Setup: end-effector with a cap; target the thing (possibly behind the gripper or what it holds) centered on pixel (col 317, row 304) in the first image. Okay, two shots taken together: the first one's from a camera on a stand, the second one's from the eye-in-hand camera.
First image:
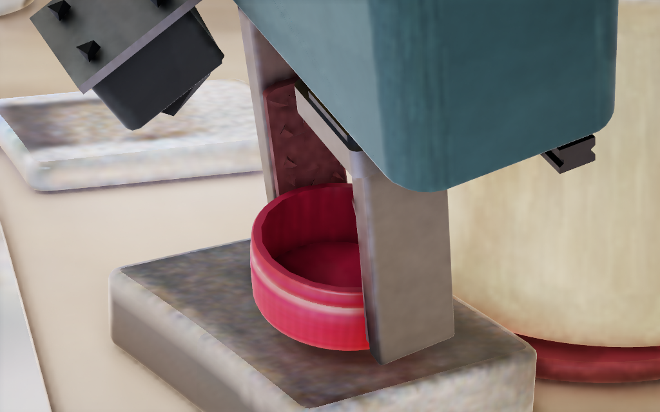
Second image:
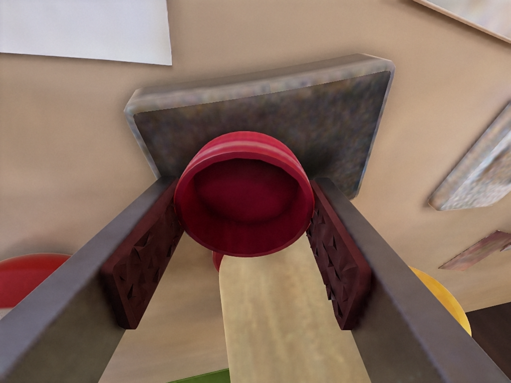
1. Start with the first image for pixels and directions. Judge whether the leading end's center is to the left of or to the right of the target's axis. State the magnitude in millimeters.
Right, 5 mm
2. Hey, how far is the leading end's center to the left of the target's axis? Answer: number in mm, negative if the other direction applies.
-5
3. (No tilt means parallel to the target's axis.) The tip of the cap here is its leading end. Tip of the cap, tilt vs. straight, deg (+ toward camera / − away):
-13.8°
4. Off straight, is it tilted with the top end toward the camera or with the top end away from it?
Top toward
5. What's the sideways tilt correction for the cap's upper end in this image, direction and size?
Left, 2.2°
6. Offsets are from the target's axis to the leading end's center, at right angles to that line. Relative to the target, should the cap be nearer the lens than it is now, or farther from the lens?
Farther
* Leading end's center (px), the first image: (341, 298)
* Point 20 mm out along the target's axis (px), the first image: (320, 223)
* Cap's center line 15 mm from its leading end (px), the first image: (345, 243)
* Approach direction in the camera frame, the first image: [-0.03, 0.93, 0.36]
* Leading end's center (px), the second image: (246, 182)
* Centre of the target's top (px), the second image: (274, 169)
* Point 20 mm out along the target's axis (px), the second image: (292, 203)
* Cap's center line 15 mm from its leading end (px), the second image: (244, 209)
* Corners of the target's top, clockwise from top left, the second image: (119, 108), (402, 60), (357, 202), (188, 243)
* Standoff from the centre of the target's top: 7 mm
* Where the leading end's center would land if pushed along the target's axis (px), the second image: (243, 171)
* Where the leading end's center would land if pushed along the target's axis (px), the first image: (340, 327)
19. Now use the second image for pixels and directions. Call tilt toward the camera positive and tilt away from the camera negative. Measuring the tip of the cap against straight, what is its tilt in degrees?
-8.9°
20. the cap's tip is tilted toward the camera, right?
no
